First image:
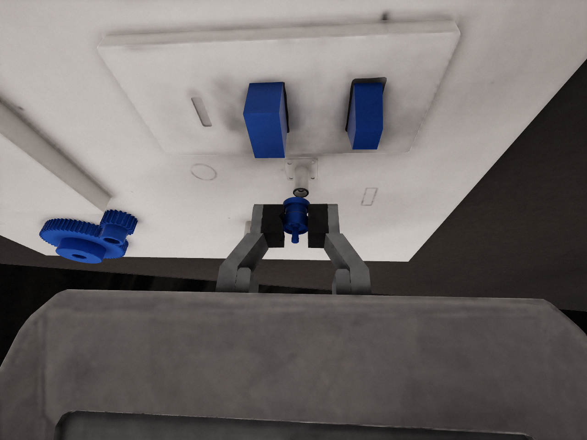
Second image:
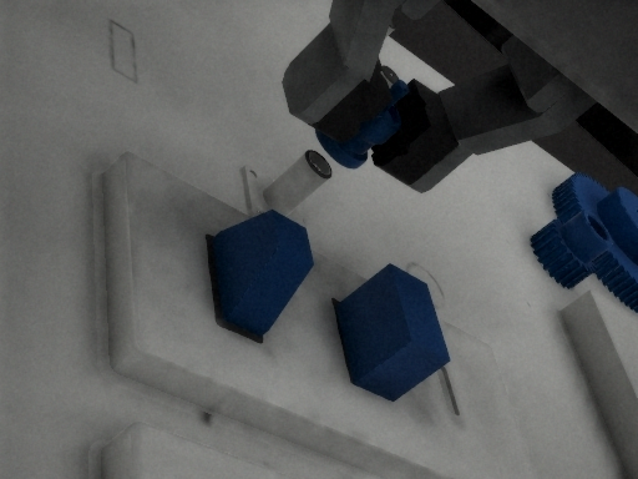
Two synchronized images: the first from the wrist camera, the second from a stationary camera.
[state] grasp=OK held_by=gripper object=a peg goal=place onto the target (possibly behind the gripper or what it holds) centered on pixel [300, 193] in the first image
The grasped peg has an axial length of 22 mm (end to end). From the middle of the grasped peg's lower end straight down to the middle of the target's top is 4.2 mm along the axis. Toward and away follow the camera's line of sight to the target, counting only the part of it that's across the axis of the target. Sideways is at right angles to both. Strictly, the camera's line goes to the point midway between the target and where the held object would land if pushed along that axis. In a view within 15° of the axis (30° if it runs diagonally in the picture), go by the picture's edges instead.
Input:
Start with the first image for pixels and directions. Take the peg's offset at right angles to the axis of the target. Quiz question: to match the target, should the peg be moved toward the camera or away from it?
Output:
Toward it
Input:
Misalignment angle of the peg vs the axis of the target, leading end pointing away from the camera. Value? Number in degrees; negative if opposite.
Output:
0
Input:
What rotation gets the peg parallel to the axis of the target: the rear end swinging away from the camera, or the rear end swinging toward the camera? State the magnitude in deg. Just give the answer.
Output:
0 degrees
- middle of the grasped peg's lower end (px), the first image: (296, 204)
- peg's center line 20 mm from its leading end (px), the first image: (295, 238)
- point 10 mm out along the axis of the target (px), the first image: (300, 209)
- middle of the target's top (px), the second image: (319, 163)
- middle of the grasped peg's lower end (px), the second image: (336, 145)
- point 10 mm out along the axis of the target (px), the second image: (349, 136)
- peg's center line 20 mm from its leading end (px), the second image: (396, 91)
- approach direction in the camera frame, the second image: [-0.68, 0.58, 0.45]
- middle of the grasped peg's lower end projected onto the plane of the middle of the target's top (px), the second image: (324, 156)
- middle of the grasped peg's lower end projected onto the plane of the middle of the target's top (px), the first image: (296, 197)
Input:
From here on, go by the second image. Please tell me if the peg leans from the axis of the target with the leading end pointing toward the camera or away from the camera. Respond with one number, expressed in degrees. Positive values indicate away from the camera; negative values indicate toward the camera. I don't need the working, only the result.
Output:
1
